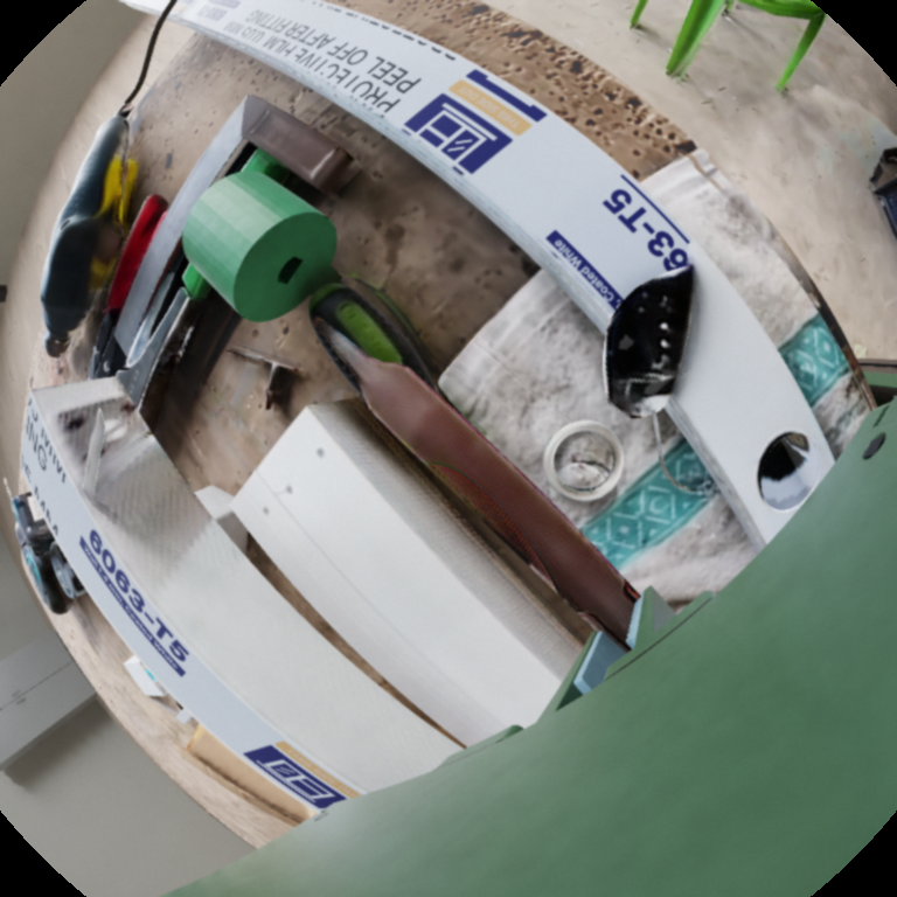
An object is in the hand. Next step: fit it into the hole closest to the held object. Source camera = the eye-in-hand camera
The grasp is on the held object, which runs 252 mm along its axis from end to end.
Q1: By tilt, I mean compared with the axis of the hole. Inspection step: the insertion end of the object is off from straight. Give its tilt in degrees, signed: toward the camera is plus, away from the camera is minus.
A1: -8°

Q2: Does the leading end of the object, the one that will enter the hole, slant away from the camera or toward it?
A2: away

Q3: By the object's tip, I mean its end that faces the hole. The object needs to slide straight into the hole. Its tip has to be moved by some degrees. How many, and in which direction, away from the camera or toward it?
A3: 8 degrees, toward the camera.

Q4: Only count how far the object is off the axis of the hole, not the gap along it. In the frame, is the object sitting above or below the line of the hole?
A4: Below

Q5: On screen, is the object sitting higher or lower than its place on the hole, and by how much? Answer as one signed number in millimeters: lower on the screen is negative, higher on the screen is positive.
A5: -8 mm
